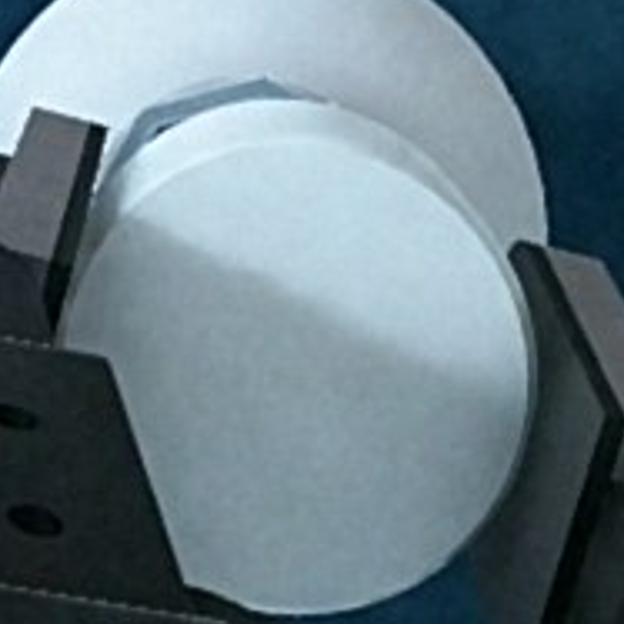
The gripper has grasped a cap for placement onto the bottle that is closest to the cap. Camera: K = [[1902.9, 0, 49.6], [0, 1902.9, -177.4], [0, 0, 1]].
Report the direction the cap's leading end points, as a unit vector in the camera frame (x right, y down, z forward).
[0.07, 0.03, 1.00]
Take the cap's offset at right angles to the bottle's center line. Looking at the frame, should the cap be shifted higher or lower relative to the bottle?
Higher
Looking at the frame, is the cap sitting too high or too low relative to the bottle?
Too low
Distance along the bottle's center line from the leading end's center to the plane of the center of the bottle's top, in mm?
Hard to tell when looking along the axis: about 0 to 18 mm. A side view would help.
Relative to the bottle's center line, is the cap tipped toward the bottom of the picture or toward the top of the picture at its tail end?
down
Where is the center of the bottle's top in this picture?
(246, 246)
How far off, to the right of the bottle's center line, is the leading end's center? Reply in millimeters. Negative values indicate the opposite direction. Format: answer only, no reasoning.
3
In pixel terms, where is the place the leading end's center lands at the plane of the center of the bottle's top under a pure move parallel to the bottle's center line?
(277, 306)
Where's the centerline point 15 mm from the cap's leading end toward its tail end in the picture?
(291, 364)
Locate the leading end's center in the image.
(281, 317)
